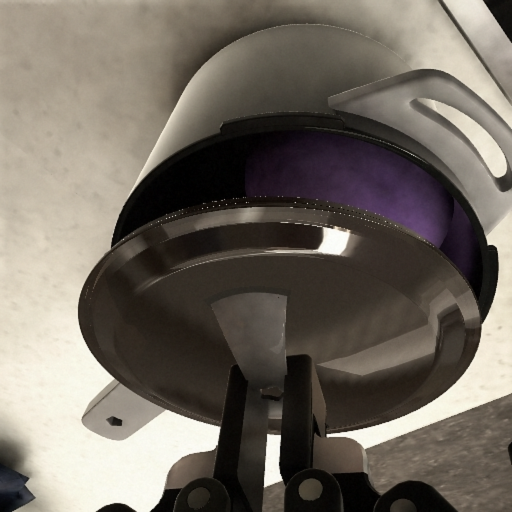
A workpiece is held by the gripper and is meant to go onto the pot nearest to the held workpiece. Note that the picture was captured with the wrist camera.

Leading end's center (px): (276, 332)
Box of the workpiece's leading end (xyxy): [87, 192, 471, 420]

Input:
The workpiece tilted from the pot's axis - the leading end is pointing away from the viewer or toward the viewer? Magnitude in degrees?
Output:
Toward, 7°

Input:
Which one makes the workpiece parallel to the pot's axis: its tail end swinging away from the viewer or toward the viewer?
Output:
Toward
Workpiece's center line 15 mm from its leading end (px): (274, 377)
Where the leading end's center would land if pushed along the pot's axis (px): (279, 298)
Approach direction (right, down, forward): [0.09, -0.65, 0.75]

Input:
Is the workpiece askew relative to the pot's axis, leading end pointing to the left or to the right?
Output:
Left

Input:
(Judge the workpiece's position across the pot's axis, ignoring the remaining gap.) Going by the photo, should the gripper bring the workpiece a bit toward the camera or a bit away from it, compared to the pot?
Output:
A bit toward the camera, 4 mm.

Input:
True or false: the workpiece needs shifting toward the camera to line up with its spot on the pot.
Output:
True
